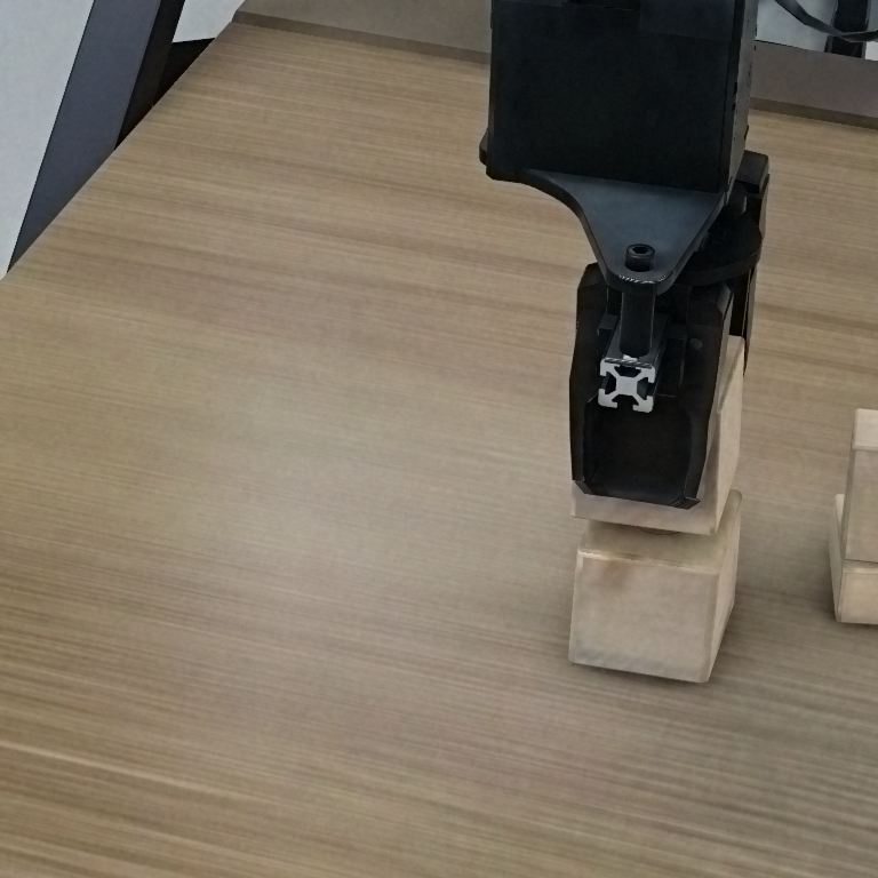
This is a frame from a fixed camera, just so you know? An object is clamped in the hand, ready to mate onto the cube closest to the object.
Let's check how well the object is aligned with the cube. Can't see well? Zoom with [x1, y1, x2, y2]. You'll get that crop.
[470, 380, 760, 670]
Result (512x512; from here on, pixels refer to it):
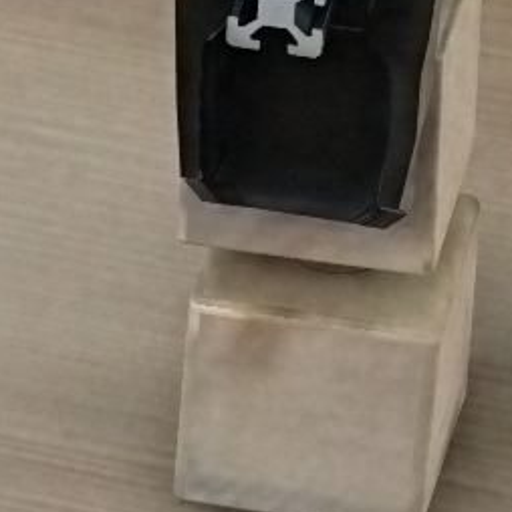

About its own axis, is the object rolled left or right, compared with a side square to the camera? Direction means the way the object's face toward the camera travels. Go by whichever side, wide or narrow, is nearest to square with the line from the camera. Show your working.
Across its leading end, its midline runs from (200, 173) to (456, 209)
Square to the camera, that would run from (198, 182) to (457, 201)
So it's rolled about 7° left
Answer: left

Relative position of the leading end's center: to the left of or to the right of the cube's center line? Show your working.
Leading end at (327, 191), cube at (337, 244)
Gap along the axis ≈ 5.7 mm
Pushed straight on, it lands at (324, 232)
Its miss has a component of 14.2 px left
Scale that way ≈ 8.6 px/mm
Offset = 14.2 / 8.6 = 1.7 mm
Answer: left

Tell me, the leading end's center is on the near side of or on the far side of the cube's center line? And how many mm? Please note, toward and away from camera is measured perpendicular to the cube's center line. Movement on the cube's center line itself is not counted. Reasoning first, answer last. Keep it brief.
Leading end at (327, 191), cube at (337, 244)
Gap along the axis ≈ 5.7 mm
Pushed straight on, it lands at (324, 232)
Its miss has a component of 11.1 px to the far side
Scale that way ≈ 4.83 px/mm
Offset = 11.1 / 4.83 = 2.3 mm
Answer: 2.3 mm to the far side

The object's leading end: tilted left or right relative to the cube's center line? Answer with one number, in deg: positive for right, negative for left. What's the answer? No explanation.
0

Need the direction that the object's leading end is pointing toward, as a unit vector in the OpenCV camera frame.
[-0.02, 0.85, 0.53]

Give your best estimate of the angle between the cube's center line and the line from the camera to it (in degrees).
56

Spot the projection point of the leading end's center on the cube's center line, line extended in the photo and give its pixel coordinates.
(340, 203)
